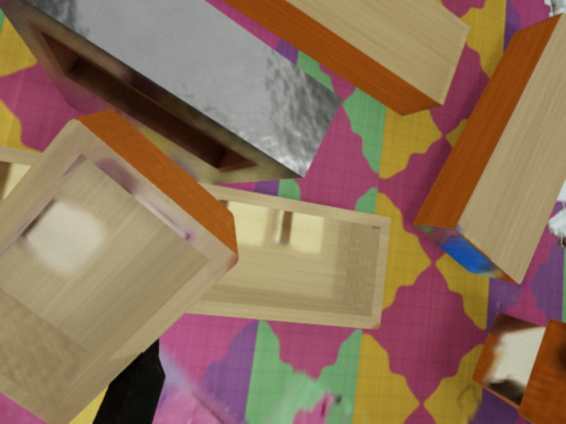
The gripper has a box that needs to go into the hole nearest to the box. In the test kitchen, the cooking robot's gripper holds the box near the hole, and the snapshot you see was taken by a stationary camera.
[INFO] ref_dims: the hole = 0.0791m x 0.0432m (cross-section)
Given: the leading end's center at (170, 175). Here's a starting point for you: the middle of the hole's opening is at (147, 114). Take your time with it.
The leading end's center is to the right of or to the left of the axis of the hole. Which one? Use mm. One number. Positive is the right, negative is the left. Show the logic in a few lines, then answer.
Leading end at (170, 175), hole at (147, 114)
Gap along the axis ≈ 16.4 mm
Pushed straight in, it lands at (190, 140)
Its miss has a component of 50.5 px to the right
Scale that way ≈ 2.54 px/mm
Offset = 50.5 / 2.54 = 19.9 mm
Final answer: 19.9

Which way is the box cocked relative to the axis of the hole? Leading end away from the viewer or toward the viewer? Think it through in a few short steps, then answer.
If it were straight, the box would be seen about 84° from end-on
It's seen about 107° from end-on
Its tail end leans 107 - 84 = 23° away from the viewer, so its leading end points toward the viewer
Final answer: toward

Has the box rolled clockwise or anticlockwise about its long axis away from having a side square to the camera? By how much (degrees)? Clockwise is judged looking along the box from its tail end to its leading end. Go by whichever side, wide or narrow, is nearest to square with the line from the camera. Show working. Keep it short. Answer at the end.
Across its leading end, its midline runs from (95, 111) to (237, 234)
Square to the camera, that would run from (98, 110) to (238, 237)
So it's rolled about 5° clockwise
Final answer: clockwise, 5 deg

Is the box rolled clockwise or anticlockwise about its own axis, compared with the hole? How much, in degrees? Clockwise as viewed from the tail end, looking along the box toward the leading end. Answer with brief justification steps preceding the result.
Across its leading end, its midline runs from (95, 111) to (237, 234)
Matched to the hole, that would run from (94, 111) to (237, 233)
So it's rolled about 1° anticlockwise
Final answer: anticlockwise, 1 deg

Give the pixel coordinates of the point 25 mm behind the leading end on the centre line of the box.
(129, 218)

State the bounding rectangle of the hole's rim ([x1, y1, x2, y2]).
[39, 29, 248, 168]

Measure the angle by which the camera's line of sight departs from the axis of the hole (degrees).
77 deg

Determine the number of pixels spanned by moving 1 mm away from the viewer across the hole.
0.6

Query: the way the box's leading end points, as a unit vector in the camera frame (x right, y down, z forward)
[0.68, -0.71, -0.18]

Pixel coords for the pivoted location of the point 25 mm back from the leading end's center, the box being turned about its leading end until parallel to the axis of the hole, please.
(136, 232)

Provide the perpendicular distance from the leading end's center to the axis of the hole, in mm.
19.9 mm
